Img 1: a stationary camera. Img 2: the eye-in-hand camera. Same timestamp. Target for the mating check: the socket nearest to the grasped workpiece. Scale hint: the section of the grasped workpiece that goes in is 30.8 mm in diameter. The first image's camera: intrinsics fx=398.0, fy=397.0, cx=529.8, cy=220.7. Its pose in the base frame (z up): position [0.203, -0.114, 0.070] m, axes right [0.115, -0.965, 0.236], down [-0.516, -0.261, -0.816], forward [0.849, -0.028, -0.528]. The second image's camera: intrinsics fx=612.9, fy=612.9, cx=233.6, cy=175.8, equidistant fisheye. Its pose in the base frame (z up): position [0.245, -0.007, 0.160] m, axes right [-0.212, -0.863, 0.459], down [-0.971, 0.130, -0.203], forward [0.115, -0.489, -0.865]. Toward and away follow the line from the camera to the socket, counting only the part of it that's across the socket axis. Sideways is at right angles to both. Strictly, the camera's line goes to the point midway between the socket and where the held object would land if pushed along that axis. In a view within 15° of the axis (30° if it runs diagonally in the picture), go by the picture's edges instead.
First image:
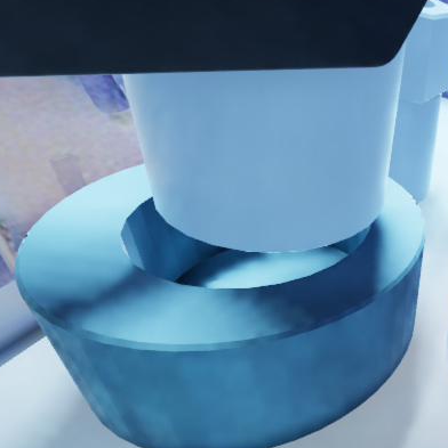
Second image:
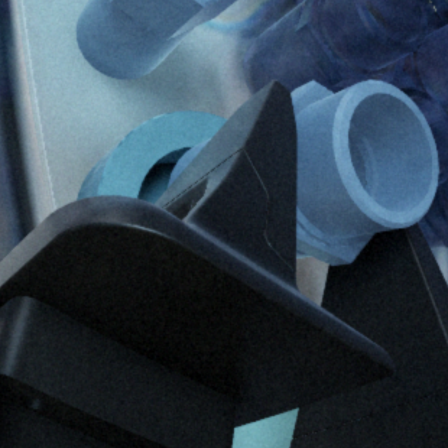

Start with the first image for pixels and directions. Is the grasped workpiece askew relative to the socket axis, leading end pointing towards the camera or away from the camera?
Away

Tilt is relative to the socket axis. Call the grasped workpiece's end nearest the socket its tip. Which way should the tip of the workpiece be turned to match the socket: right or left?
Right

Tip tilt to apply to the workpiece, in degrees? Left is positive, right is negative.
-3°

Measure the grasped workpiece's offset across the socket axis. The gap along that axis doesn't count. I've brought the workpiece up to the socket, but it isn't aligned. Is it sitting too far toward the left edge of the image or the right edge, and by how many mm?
The right edge, 3.3 mm
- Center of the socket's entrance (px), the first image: x=262, y=217
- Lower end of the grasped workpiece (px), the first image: x=283, y=191
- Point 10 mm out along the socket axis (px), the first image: x=254, y=164
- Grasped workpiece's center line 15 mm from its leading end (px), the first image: x=280, y=105
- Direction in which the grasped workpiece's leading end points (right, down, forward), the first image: [-0.31, 0.78, 0.54]
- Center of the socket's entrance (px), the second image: x=202, y=213
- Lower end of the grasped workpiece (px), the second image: x=223, y=203
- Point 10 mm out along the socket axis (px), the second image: x=219, y=207
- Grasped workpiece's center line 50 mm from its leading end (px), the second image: x=369, y=159
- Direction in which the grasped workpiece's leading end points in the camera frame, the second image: [-0.53, 0.19, 0.83]
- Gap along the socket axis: 5.5 mm
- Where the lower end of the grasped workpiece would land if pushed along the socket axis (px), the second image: x=213, y=207
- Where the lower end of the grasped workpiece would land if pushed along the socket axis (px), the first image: x=286, y=219

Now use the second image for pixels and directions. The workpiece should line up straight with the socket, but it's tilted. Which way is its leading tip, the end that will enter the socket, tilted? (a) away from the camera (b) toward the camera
b
